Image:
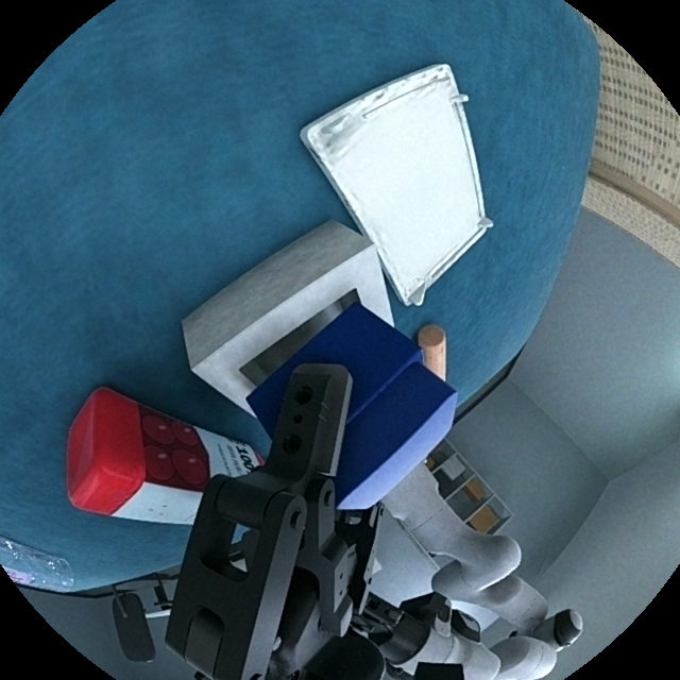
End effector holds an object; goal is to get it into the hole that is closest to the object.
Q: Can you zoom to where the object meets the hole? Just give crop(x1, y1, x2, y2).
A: crop(190, 180, 500, 490)
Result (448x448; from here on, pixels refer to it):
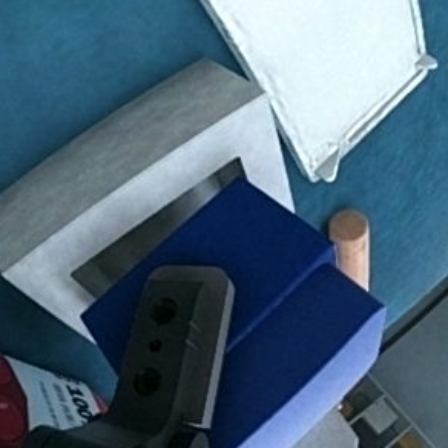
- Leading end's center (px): [196, 290]
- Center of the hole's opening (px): [189, 266]
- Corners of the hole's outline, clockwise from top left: [68, 274], [239, 154], [274, 259], [153, 346]
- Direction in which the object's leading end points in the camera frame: [-0.61, -0.53, 0.59]
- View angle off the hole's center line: 53.5°
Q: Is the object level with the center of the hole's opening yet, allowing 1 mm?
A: No
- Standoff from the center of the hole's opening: 10 mm
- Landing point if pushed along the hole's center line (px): [183, 271]
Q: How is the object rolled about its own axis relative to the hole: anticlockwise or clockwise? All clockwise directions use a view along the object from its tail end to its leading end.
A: Anticlockwise
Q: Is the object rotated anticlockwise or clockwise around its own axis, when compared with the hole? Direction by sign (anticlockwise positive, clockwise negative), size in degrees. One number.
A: 1.8
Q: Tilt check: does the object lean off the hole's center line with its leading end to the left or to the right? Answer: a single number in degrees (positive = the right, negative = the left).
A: -6.6
